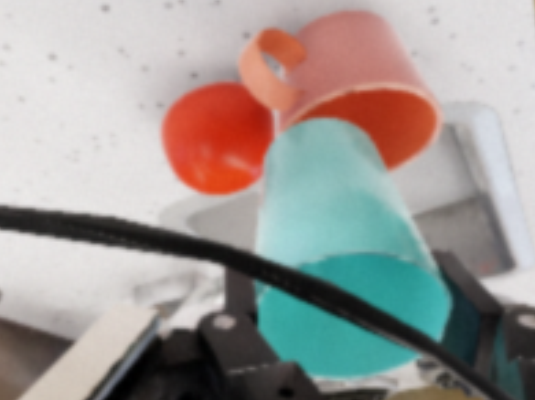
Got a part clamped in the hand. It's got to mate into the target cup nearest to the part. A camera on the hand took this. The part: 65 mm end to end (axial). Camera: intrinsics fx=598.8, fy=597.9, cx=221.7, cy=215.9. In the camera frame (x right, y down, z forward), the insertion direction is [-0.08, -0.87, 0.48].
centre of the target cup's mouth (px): [358, 140]
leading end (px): [319, 165]
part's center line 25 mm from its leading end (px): [328, 215]
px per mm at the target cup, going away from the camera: 1.6
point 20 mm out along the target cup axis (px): [369, 188]
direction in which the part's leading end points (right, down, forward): [0.02, -0.65, 0.76]
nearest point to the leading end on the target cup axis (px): [367, 177]
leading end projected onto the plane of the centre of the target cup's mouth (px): [312, 126]
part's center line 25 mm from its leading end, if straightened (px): [332, 233]
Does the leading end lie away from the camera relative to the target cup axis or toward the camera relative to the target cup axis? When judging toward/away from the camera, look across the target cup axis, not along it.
toward
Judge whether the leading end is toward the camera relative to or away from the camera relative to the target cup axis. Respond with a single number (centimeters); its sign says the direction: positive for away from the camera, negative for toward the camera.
-1.45
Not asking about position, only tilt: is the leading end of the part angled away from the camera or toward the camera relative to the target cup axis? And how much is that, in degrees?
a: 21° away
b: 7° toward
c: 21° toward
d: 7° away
a
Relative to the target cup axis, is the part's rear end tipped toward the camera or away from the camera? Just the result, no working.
toward
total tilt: 21°
